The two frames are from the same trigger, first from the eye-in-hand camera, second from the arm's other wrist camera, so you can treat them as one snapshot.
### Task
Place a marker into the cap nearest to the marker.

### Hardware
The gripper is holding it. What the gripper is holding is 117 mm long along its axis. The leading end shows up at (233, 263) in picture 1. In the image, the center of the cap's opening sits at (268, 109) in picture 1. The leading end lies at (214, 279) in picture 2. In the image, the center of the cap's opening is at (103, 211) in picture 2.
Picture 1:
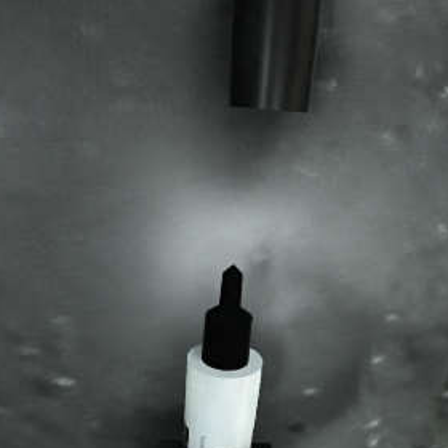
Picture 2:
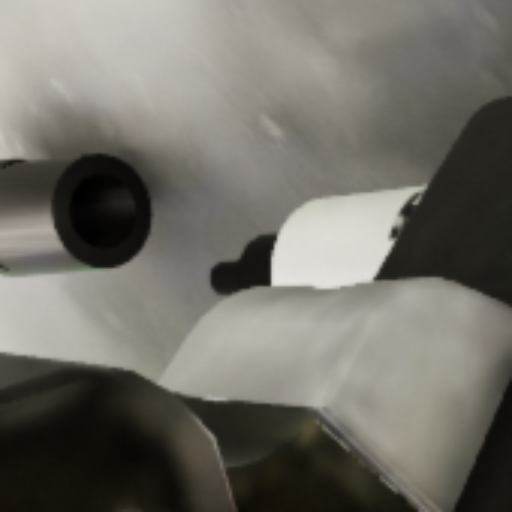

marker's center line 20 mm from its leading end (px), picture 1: (225, 354)
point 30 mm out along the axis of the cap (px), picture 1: (255, 253)
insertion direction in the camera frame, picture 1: [0.07, -0.96, -0.26]
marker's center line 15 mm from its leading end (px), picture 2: (295, 276)
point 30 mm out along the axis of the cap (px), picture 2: (224, 197)
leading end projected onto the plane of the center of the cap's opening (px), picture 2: (93, 280)
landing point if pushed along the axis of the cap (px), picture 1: (245, 107)
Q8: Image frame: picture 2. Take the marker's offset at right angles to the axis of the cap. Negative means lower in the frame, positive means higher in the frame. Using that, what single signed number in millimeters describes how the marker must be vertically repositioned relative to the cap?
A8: +9 mm
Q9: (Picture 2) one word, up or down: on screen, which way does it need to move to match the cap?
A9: up
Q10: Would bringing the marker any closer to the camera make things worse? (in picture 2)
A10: Yes
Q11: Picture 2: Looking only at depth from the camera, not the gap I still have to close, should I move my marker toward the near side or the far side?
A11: Toward the far side.
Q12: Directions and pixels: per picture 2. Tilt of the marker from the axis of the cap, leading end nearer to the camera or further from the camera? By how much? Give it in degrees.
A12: 0.6° nearer
